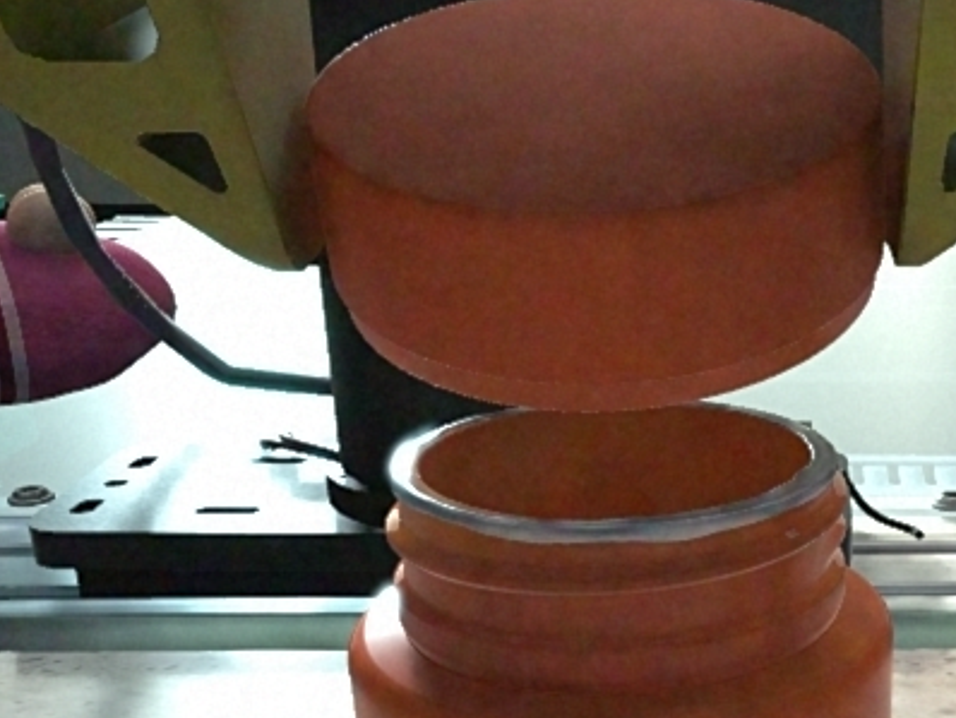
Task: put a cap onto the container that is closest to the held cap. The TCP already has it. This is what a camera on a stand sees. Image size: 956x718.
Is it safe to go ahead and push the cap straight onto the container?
No. Swing the cap's top 3° right and 18° to the far side, pivoting on its lower end. Shift the cap 10.0 mm to the near side. Then guide it straight on.
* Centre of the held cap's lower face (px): [617, 267]
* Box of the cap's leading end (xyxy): [348, 154, 875, 412]
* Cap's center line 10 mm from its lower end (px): [607, 169]
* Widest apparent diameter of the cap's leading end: 528 px
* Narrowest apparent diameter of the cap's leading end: 258 px
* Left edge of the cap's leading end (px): [348, 281]
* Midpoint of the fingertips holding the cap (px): [611, 253]
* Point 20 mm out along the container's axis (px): [608, 237]

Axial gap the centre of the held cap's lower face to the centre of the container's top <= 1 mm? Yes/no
No
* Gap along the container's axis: 15.6 mm
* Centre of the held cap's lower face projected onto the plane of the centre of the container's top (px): [624, 423]
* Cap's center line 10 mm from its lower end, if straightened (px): [612, 160]
